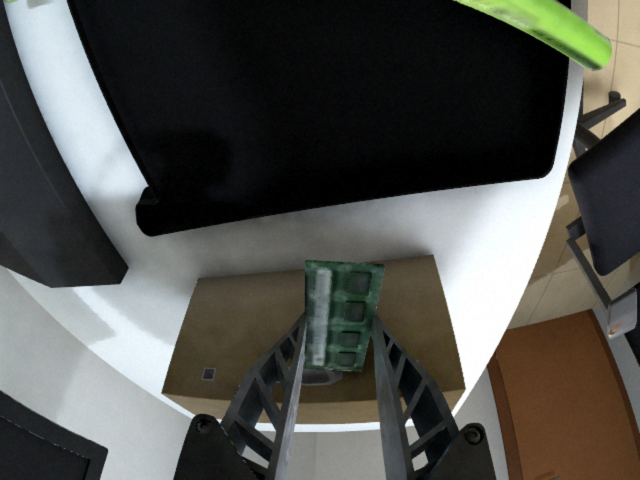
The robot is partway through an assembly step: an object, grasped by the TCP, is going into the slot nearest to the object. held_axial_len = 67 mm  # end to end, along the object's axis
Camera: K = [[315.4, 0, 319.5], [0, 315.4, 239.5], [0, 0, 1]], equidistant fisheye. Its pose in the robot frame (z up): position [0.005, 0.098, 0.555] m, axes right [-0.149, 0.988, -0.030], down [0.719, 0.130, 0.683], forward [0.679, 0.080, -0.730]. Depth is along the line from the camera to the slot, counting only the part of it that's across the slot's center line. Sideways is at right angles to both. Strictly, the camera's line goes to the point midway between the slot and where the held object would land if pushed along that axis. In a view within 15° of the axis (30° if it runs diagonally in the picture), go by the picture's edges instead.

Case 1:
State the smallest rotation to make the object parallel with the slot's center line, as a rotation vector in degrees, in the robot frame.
[-3, 10, 13]
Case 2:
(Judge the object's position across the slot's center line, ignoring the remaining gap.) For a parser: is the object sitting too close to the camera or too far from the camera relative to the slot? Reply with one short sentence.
It is too close to the camera.
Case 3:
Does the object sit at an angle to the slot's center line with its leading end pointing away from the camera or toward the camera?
toward
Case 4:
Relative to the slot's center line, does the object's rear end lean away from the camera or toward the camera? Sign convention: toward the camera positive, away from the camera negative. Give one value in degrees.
-4
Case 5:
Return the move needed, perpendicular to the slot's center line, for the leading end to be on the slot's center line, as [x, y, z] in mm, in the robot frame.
[5.6, -15.7, 0.2]
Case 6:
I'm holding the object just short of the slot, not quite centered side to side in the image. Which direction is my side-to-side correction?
Leftward.
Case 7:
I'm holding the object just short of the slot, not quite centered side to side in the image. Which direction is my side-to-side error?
Rightward.
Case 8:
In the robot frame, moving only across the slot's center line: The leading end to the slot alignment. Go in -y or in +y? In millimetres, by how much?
-y, 16 mm
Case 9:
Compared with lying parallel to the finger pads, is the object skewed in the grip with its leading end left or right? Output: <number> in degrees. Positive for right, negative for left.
-1
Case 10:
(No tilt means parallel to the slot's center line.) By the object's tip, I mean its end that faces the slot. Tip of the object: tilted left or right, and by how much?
Left by 16°
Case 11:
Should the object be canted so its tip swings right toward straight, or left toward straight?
Right
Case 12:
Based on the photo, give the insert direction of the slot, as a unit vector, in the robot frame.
[0.94, 0.33, 0.00]
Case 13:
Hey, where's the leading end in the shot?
(332, 369)
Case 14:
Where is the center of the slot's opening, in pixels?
(302, 375)
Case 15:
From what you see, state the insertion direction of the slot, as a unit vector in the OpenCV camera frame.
[0.19, 0.72, 0.67]
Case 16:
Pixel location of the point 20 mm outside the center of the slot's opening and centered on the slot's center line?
(292, 359)
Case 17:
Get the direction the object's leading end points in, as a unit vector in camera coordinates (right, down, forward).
[-0.04, 0.84, 0.54]
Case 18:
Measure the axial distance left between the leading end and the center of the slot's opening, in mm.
6 mm
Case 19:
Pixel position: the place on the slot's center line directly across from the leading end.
(300, 371)
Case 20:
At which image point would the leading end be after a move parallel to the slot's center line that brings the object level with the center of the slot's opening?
(334, 374)
